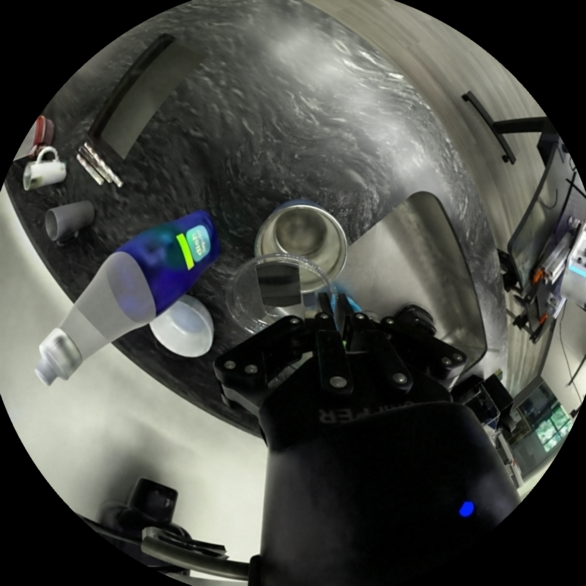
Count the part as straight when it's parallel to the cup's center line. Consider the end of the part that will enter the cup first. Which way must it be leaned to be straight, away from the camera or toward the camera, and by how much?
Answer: Away from the camera, 10°
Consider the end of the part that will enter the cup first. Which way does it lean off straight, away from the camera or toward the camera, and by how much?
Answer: Toward the camera, 10°
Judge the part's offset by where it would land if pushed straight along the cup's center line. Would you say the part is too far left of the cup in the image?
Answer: Yes
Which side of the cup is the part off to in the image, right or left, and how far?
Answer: Left, 15.7 mm
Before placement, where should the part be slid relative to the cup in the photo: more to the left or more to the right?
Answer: It should be slid more to the right.
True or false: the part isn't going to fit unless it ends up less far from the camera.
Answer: True
